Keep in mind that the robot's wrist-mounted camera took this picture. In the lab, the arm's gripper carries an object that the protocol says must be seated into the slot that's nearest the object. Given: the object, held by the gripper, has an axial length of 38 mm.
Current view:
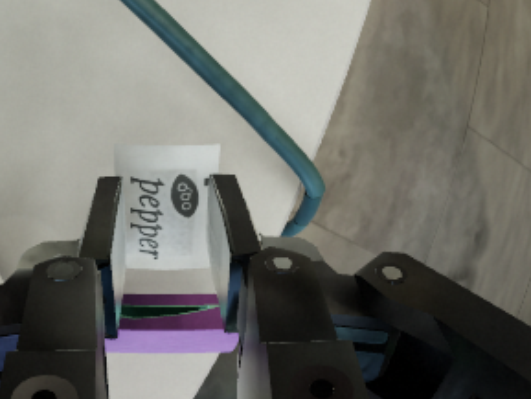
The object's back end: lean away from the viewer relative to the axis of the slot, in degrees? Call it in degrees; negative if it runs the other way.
26.7

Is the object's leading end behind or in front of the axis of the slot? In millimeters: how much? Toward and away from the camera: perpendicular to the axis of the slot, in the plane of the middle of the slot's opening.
Behind, 11.9 mm

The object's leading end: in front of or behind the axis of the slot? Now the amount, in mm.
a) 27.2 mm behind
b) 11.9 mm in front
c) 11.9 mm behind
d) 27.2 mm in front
c

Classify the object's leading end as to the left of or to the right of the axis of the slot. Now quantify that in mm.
Right, 0.5 mm

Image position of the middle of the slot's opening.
(160, 312)

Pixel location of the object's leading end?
(164, 268)

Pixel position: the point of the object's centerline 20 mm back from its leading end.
(165, 208)

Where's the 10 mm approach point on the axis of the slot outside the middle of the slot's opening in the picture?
(160, 299)

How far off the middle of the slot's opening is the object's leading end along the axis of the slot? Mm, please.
4.2 mm

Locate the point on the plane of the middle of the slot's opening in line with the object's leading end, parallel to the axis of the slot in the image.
(163, 274)
